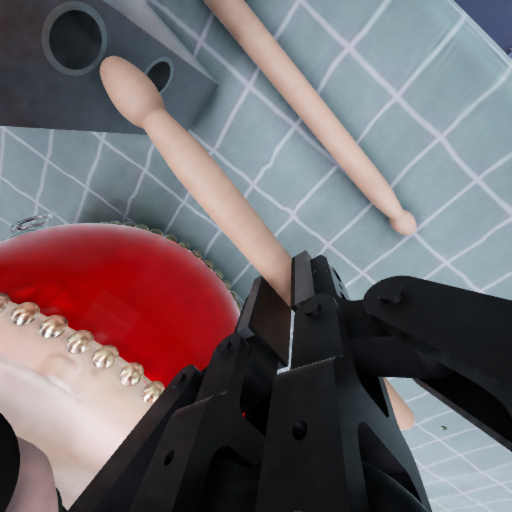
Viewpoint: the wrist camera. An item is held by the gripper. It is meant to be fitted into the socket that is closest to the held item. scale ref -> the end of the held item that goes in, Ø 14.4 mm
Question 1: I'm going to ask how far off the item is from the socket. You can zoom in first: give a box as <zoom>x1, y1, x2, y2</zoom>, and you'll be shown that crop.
<zoom>40, 0, 270, 230</zoom>
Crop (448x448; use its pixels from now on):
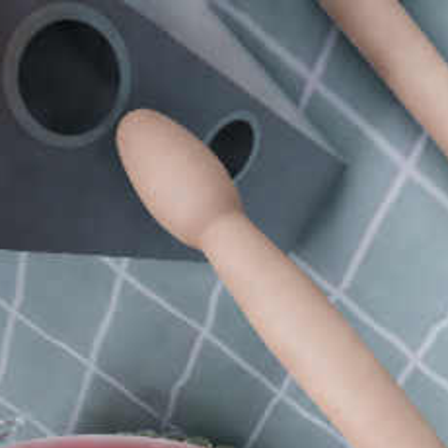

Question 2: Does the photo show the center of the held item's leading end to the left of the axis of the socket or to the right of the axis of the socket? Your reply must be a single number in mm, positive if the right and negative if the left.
2.1

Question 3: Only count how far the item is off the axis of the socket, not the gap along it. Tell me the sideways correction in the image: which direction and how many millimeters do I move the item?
Left, 2.1 mm

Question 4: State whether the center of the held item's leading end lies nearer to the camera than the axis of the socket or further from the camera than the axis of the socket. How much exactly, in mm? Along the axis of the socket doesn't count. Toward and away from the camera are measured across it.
3.8 mm further

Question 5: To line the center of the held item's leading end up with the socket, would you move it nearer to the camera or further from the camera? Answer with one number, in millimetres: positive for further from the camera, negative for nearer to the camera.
-3.8

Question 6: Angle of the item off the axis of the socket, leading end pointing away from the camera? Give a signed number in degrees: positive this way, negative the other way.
-7.9

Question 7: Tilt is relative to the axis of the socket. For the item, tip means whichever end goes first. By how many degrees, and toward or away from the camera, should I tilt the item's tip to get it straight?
7.9 degrees, away from the camera.

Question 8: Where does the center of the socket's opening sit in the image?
[73, 82]

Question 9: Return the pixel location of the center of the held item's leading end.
[130, 121]

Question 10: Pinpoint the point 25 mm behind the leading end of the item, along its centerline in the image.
[249, 264]

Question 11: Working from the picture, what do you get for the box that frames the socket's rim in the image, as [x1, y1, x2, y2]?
[17, 19, 120, 135]

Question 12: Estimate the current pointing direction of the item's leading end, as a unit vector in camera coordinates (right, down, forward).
[-0.61, -0.71, -0.34]

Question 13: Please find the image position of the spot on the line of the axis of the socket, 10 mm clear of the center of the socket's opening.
[130, 141]

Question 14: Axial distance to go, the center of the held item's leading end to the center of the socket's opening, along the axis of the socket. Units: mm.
5.8 mm

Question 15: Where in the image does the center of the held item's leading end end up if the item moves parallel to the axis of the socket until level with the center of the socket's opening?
[99, 89]
